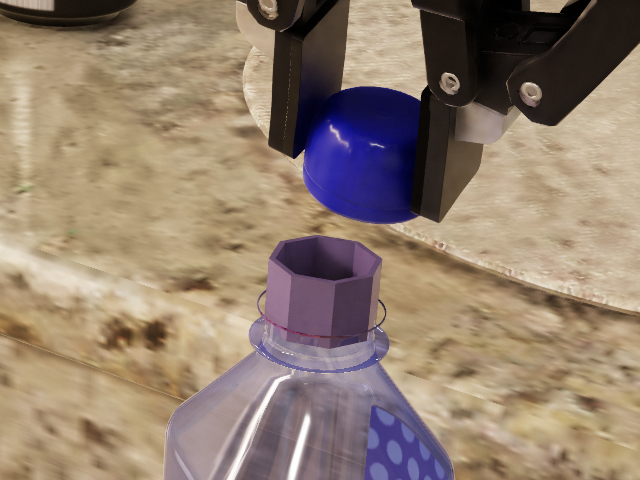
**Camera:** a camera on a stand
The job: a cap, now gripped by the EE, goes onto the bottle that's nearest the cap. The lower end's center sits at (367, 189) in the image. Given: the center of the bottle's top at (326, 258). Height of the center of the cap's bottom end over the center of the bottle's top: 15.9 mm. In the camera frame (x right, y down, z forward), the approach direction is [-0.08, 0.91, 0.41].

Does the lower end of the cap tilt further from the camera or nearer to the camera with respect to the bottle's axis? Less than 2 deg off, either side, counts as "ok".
further
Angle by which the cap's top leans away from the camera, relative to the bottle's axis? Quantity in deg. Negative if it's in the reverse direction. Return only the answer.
-9
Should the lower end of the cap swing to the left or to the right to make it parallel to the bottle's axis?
right
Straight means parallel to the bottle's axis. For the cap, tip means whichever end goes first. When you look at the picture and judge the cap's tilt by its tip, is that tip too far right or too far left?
The tip is too far left.
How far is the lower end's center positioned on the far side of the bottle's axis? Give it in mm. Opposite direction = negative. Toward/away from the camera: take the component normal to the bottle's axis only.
5.8
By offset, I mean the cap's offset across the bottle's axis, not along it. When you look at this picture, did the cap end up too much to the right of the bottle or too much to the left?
right
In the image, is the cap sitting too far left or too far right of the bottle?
Right
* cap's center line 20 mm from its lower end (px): (383, 114)
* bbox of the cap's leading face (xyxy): [301, 153, 433, 226]
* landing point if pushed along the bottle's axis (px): (361, 251)
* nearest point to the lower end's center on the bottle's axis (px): (331, 195)
